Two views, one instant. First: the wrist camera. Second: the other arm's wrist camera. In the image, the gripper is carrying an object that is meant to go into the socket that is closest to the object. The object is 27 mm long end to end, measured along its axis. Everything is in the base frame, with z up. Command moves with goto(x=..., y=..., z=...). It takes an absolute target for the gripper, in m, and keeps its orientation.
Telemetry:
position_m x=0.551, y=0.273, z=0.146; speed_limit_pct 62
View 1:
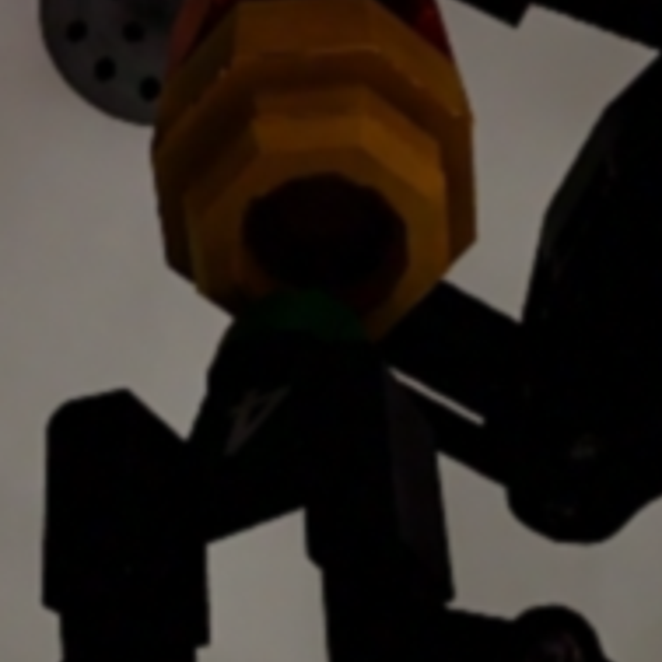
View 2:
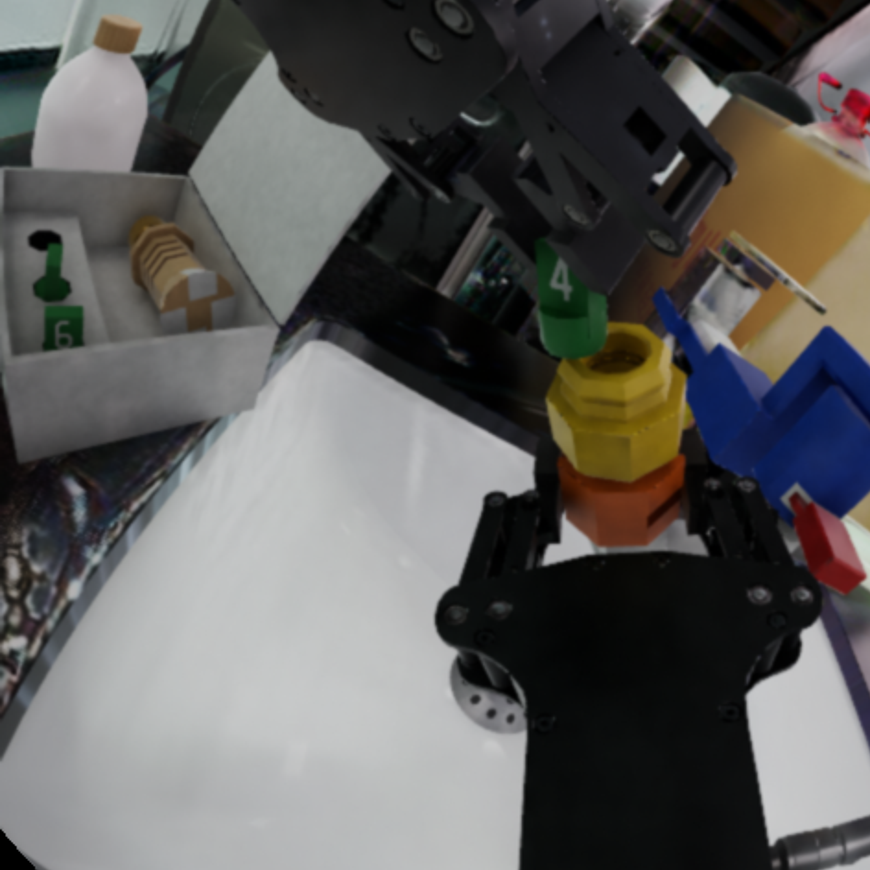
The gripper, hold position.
goto(x=0.551, y=0.273, z=0.146)
